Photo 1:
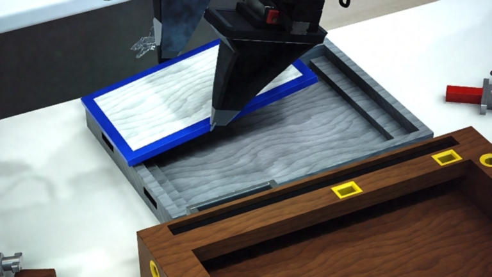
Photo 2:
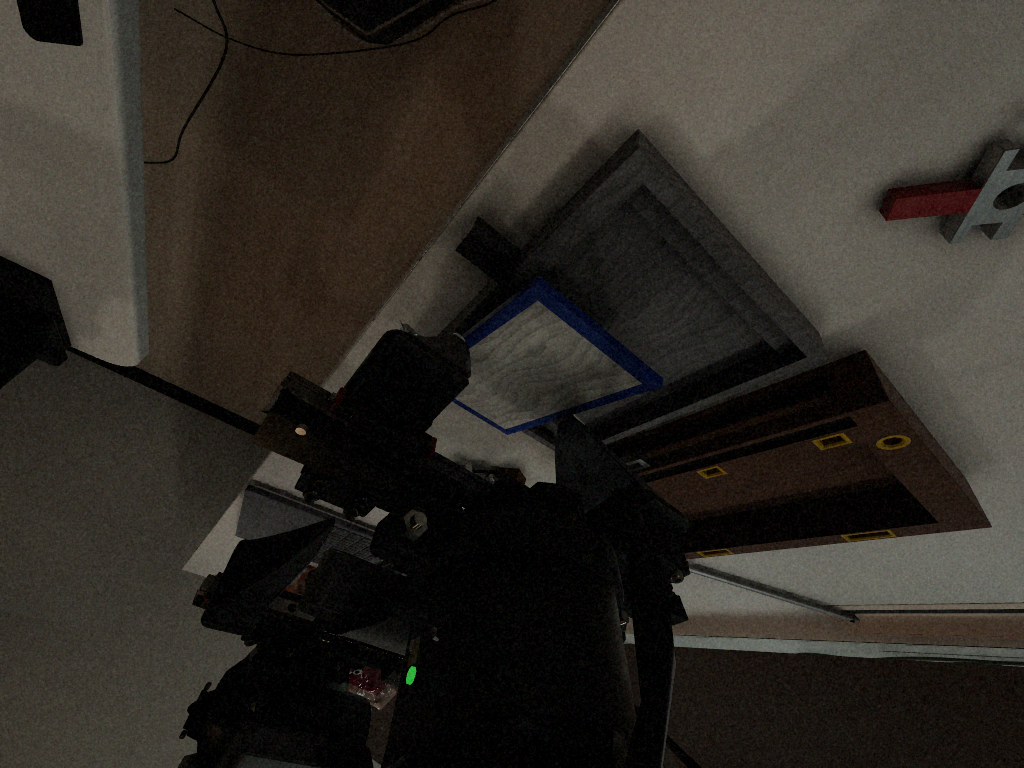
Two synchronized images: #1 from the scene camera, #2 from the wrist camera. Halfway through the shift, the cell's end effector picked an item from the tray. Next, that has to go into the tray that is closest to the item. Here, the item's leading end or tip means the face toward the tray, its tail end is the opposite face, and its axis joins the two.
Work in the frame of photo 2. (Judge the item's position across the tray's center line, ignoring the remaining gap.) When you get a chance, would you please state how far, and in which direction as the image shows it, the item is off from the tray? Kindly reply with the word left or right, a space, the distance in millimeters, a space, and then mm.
left 35 mm
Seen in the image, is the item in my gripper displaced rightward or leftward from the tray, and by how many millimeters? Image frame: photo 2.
Leftward, 35 mm
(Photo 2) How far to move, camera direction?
4 mm toward the camera.
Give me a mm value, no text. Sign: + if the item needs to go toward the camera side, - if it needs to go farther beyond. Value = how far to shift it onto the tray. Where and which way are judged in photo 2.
4
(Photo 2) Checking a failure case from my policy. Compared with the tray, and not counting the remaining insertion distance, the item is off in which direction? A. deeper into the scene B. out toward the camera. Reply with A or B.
A
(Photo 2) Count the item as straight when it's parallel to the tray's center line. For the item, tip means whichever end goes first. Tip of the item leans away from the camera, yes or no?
No
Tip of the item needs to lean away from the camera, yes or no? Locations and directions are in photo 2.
Yes
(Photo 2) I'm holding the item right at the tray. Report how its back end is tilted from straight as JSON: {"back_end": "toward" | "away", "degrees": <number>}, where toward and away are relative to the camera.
{"back_end": "away", "degrees": 7.2}
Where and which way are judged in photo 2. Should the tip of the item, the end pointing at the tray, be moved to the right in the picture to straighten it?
No
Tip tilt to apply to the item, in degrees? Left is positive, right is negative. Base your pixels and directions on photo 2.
+5.7°
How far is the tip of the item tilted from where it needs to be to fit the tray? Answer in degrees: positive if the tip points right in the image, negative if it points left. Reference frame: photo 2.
+5.7°
